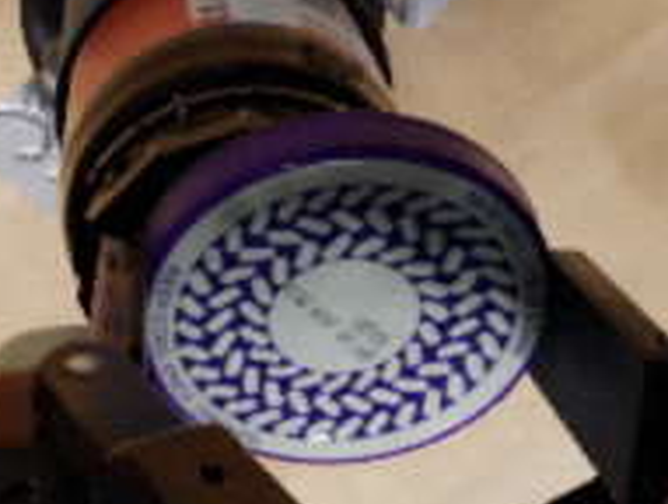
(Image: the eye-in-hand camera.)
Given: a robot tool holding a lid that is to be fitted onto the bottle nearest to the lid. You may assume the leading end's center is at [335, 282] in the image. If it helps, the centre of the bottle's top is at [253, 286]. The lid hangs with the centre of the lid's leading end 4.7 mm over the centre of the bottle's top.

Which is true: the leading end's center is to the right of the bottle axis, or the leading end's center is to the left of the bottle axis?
right
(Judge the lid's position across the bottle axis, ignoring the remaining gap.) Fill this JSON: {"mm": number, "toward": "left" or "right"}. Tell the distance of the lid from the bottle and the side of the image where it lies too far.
{"mm": 13.4, "toward": "right"}
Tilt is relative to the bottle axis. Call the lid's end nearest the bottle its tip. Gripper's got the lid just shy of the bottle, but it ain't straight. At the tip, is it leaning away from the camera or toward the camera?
Toward
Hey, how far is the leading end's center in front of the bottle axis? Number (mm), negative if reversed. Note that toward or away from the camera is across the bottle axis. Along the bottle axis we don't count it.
0.8
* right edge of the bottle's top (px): [429, 249]
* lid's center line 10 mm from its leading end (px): [345, 324]
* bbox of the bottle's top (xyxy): [79, 130, 430, 421]
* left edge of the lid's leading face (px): [138, 319]
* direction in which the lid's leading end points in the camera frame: [-0.01, -0.49, 0.87]
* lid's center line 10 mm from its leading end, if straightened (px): [346, 320]
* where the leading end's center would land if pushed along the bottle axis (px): [330, 266]
